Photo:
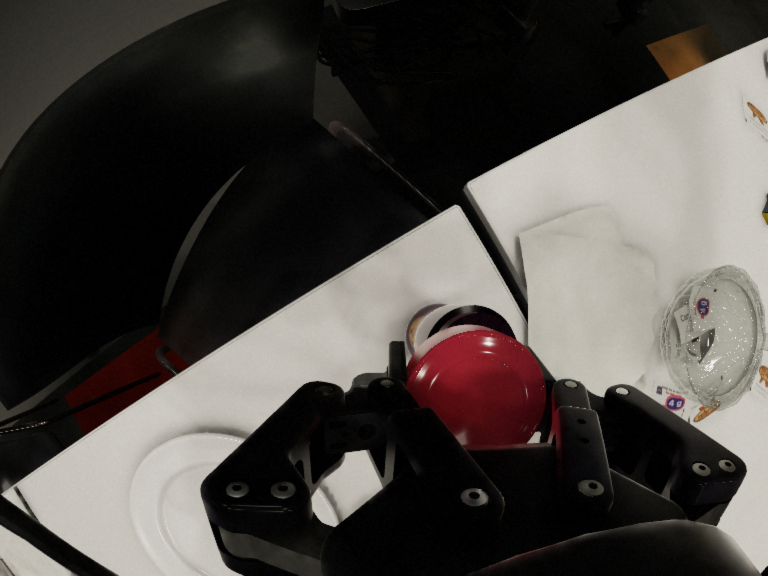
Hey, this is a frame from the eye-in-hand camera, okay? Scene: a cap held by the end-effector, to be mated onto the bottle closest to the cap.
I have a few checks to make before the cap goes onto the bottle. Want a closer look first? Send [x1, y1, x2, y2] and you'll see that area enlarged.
[330, 260, 580, 510]
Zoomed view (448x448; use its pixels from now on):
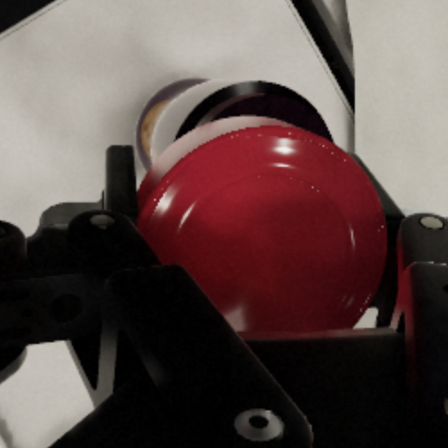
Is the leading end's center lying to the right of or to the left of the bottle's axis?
left
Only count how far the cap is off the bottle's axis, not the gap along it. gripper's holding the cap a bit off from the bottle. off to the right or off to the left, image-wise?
to the left
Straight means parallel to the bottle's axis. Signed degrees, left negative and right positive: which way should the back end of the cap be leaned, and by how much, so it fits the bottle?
+4°
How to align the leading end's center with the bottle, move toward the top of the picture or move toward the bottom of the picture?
up
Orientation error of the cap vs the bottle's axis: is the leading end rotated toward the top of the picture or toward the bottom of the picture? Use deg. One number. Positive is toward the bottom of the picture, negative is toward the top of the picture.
-2
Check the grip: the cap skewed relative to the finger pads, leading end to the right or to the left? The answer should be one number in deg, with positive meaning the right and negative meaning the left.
0
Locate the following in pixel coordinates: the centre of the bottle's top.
(266, 173)
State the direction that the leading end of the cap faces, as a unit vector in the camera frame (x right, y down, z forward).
[0.02, 0.00, 1.00]
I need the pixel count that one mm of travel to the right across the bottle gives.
3.6
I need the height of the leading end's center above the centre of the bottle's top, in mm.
35 mm
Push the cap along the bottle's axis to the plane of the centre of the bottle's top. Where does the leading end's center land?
(210, 200)
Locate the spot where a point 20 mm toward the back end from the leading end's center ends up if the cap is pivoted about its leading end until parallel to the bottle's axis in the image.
(270, 253)
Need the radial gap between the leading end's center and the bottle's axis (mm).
17 mm
